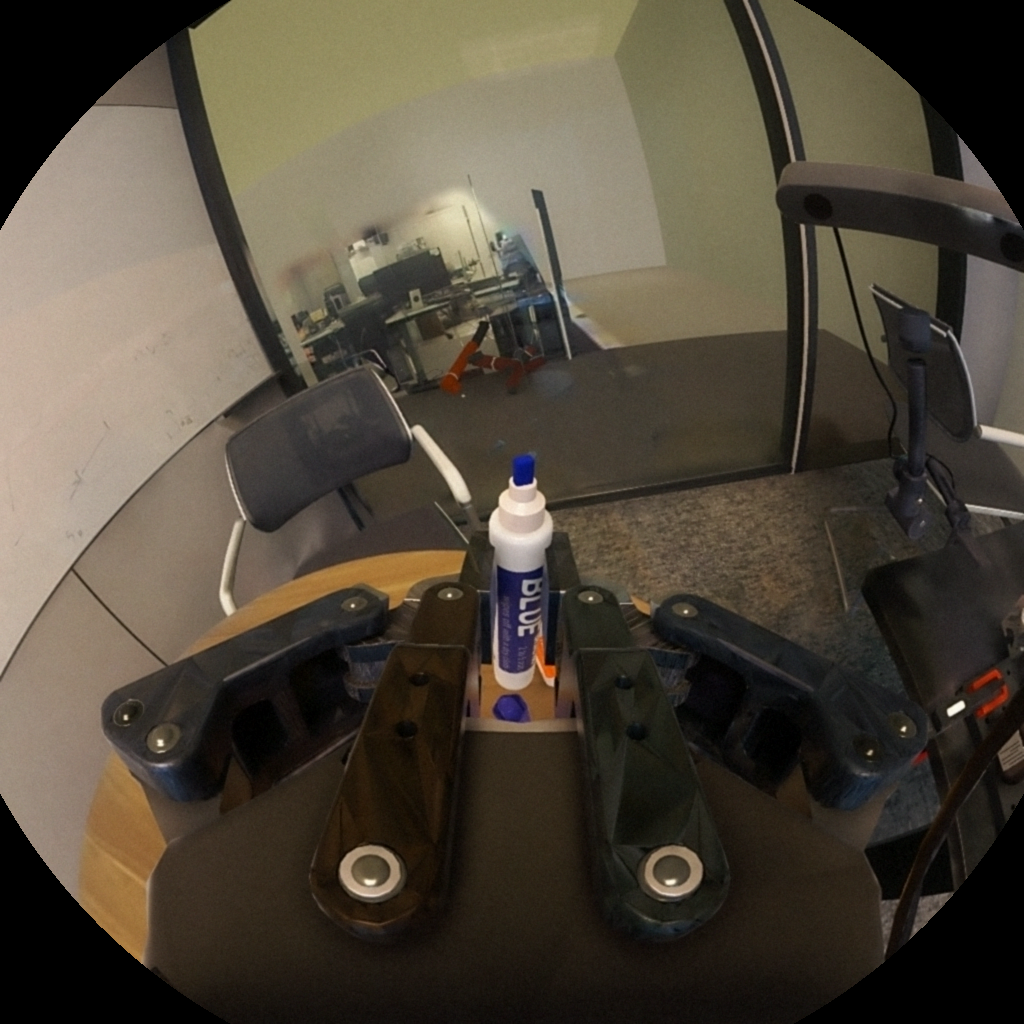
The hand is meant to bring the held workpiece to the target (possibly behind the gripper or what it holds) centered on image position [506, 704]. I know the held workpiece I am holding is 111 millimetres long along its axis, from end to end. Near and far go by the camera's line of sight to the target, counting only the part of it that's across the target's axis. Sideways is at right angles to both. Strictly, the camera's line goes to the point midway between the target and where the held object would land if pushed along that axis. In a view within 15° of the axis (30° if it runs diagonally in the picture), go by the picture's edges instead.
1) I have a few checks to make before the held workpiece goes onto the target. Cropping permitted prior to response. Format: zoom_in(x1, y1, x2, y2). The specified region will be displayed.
zoom_in(470, 590, 620, 740)
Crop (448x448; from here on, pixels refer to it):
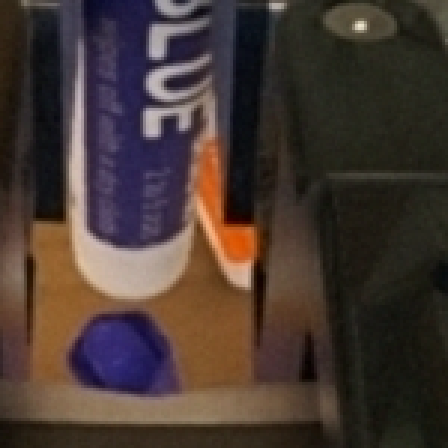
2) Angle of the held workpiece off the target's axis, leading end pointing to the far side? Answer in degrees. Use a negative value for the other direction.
9.9
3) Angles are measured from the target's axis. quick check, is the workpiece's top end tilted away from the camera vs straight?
no
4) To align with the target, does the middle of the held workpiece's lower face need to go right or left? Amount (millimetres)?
11.0 mm left
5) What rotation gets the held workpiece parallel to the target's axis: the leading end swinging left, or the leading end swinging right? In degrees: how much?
12.6° right
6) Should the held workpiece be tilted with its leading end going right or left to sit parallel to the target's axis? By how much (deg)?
12.6° right
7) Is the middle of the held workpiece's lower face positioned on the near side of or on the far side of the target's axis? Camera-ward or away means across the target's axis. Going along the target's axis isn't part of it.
near side
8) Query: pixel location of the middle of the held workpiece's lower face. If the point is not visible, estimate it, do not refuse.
(131, 248)
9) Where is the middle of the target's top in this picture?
(109, 341)
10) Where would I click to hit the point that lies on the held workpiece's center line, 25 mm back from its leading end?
(135, 166)
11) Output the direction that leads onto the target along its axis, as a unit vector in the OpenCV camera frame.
[0.25, 0.76, 0.60]
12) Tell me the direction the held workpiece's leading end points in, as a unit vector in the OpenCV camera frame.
[-0.02, 0.75, 0.66]
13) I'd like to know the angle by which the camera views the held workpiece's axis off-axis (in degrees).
26.1
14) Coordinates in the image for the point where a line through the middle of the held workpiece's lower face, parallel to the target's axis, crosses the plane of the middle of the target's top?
(189, 353)
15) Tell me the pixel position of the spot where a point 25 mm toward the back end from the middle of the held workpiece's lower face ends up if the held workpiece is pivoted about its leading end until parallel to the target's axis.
(84, 162)
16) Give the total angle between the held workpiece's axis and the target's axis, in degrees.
15.9
